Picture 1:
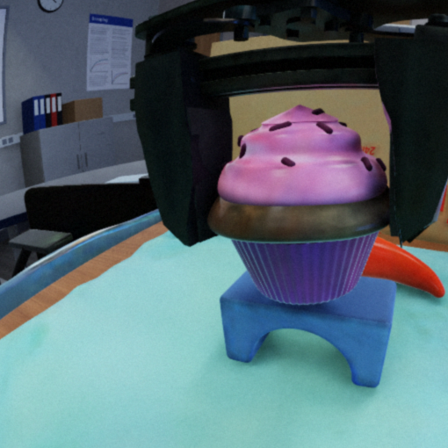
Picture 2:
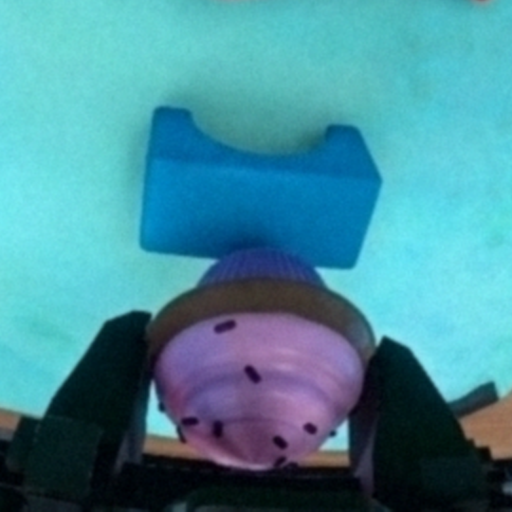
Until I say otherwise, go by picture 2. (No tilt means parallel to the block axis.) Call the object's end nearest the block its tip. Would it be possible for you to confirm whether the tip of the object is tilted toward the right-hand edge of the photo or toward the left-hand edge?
It is tilted toward the right-hand edge.
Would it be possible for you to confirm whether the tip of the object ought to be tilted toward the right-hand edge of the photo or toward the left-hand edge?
It ought to be tilted toward the left-hand edge.
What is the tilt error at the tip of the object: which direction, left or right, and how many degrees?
Right, 4°
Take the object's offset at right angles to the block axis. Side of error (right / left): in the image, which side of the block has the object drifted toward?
Left
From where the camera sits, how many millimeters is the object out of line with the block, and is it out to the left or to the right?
1.5 mm, to the left
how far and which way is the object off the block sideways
1.5 mm left
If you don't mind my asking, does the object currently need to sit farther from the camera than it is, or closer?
closer
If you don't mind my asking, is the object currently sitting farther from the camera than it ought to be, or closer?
farther
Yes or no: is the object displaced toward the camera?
No
